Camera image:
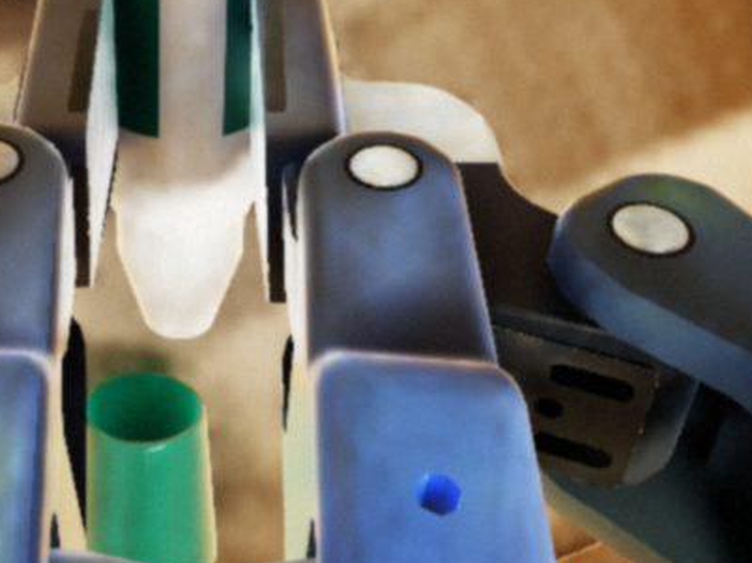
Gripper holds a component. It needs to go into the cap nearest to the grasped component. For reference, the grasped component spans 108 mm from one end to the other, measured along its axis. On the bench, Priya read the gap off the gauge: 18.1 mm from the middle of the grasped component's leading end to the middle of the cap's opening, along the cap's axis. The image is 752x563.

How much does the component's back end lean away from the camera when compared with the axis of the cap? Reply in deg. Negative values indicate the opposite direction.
-3.8
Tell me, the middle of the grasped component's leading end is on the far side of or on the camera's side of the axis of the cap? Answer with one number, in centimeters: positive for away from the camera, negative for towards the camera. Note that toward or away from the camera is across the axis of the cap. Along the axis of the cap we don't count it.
-0.79
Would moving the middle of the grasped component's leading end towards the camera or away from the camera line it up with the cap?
Away
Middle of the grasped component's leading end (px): (178, 318)
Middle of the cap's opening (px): (142, 406)
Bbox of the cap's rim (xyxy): [86, 374, 199, 442]
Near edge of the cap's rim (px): (142, 442)
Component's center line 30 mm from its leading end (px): (181, 89)
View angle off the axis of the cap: 54.5°
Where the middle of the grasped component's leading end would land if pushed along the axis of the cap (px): (180, 445)
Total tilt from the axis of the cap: 4.0°
